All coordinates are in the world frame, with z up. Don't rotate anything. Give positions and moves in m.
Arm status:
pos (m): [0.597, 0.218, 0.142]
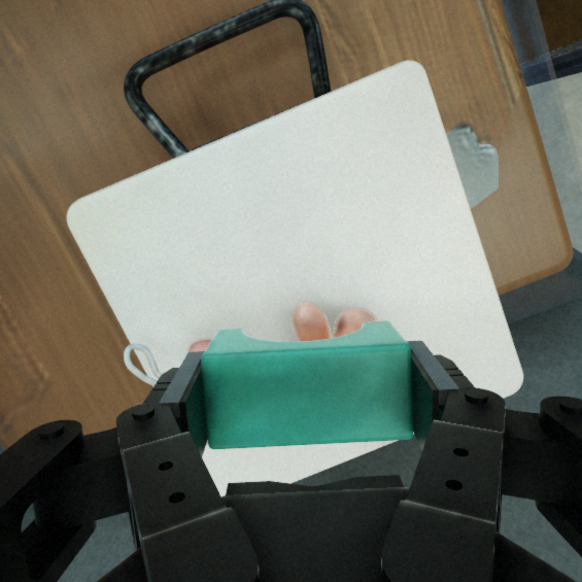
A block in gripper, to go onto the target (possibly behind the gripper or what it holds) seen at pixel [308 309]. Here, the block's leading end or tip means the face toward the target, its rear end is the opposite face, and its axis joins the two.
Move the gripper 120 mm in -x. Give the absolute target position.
[0.477, 0.218, 0.142]
